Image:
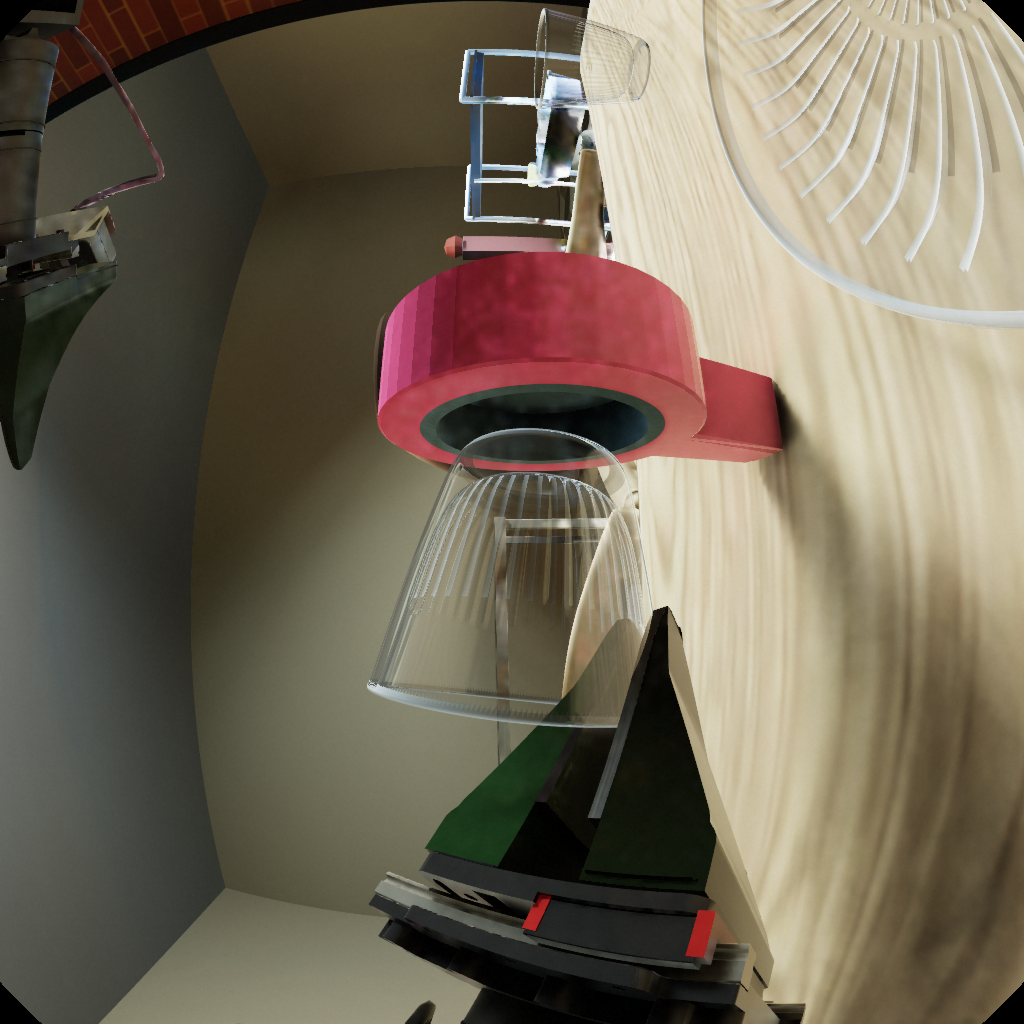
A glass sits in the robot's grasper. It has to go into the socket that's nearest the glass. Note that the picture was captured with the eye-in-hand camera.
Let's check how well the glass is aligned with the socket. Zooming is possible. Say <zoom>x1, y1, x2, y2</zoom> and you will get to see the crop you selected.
<zoom>360, 260, 820, 720</zoom>
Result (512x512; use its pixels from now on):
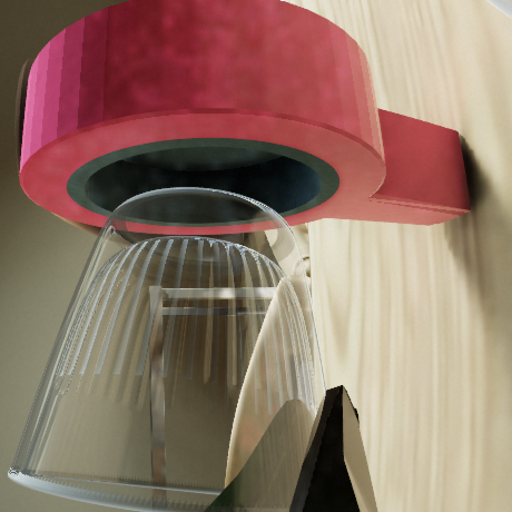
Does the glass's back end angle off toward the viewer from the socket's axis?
Yes
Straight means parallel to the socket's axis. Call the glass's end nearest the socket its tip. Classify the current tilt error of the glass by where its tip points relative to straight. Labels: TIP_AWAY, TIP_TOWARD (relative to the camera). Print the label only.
TIP_AWAY
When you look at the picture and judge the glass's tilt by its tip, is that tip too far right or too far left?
The tip is too far right.
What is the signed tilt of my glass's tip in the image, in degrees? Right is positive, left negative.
5.9°
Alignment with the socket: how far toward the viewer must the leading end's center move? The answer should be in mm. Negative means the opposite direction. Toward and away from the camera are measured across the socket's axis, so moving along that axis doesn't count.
+13
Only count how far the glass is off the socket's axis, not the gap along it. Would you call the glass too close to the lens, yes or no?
No
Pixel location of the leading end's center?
(201, 230)
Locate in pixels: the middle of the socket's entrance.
(203, 193)
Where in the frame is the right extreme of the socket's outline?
(319, 191)
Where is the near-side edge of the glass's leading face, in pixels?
(202, 185)
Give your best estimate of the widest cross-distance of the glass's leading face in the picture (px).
183 px
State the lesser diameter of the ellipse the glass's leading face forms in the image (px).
78 px
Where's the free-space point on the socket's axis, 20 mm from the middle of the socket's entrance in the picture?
(204, 262)
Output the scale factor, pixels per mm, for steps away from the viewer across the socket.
1.1
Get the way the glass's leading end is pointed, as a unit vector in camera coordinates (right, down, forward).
[0.11, -0.94, 0.33]
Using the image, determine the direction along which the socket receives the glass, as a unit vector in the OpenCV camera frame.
[-0.01, -0.99, 0.15]
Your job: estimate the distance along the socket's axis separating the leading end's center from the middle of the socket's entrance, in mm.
8 mm
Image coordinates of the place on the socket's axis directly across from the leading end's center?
(204, 219)
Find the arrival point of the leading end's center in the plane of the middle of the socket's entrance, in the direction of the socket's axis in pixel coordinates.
(200, 206)
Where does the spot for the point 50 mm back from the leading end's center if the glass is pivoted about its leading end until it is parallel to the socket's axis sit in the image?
(203, 398)
